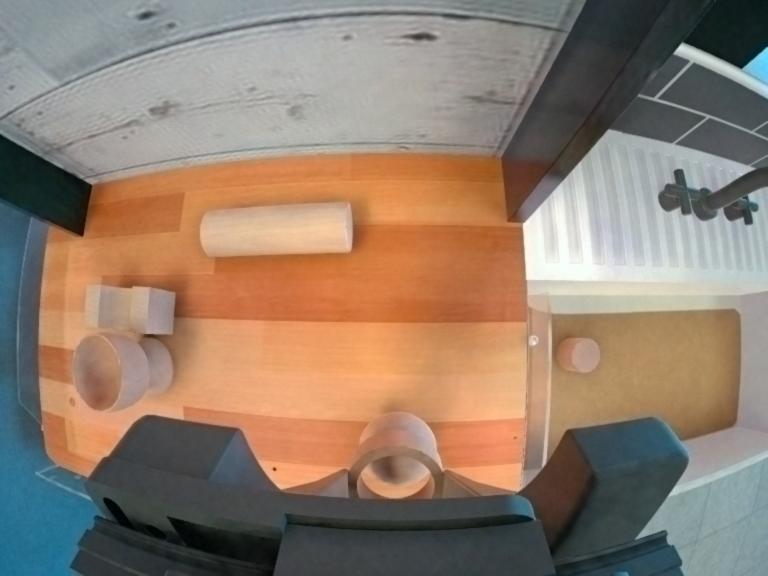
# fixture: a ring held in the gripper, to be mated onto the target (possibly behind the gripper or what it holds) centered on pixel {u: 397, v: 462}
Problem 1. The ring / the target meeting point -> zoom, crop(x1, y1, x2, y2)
crop(320, 380, 450, 510)
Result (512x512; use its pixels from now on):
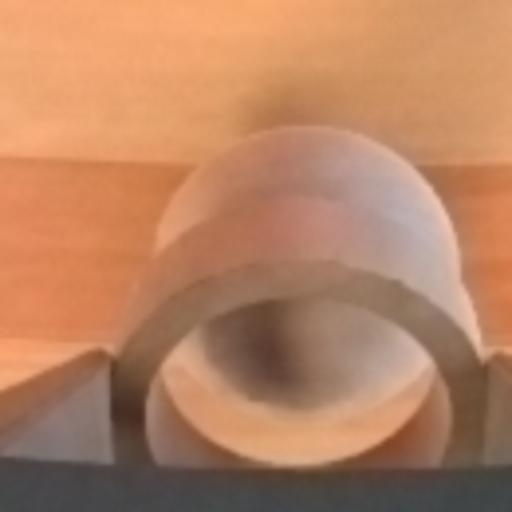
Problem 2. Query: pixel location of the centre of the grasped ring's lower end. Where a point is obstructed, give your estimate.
(298, 354)
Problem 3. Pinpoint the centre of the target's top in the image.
(305, 324)
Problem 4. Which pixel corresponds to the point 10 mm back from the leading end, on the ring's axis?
(298, 399)
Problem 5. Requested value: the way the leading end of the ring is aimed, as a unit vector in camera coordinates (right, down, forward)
[0.03, -0.05, 1.00]
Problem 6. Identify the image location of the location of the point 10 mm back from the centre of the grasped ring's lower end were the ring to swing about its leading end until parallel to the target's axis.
(298, 386)
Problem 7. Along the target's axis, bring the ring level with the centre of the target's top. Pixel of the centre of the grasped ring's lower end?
(298, 330)
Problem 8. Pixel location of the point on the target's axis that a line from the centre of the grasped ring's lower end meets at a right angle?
(305, 348)
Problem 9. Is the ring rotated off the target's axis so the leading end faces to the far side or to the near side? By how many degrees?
Near side, 10 degrees
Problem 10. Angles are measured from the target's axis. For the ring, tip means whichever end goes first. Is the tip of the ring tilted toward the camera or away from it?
toward
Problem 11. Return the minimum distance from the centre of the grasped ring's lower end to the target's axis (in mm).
1 mm
